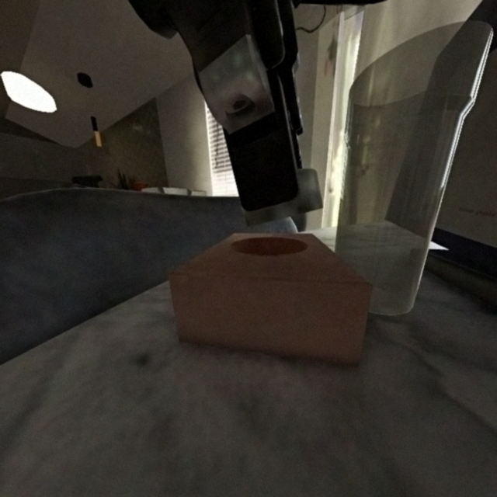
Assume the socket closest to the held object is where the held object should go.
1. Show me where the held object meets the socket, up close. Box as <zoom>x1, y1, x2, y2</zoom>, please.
<zoom>200, 140, 390, 330</zoom>
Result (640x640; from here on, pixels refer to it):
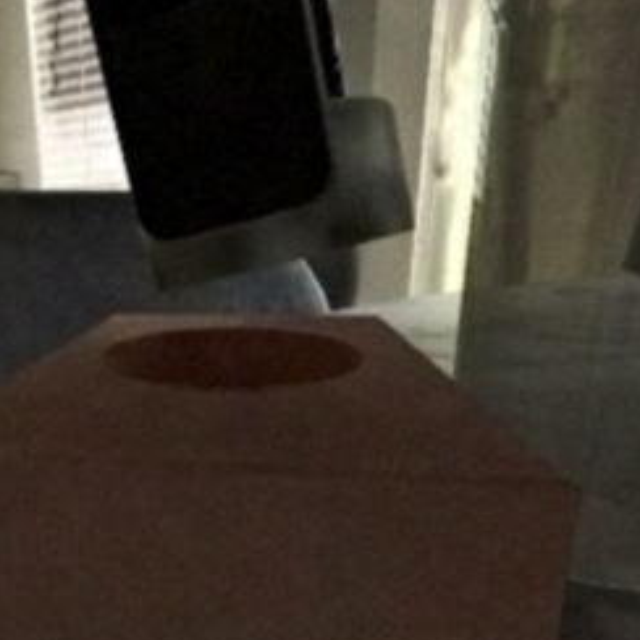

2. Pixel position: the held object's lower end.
(278, 263)

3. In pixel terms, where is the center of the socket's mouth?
(228, 351)

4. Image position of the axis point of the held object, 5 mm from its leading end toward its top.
(271, 229)

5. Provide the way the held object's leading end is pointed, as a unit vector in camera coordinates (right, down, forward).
[0.24, 0.96, 0.14]

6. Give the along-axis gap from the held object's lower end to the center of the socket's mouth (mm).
12.3

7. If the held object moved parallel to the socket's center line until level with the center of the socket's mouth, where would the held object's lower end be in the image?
(276, 345)

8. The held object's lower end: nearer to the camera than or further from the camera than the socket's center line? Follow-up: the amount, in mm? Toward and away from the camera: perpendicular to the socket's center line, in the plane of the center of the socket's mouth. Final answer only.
3.9 mm further

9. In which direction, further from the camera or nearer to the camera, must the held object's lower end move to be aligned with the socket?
nearer

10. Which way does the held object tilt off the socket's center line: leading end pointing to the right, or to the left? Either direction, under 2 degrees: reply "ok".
right

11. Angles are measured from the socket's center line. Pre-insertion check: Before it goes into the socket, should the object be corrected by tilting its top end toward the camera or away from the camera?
Its top end should be tilted 4° toward the camera.

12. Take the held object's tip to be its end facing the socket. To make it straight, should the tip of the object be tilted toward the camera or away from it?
The tip should be tilted 4° away from the camera.
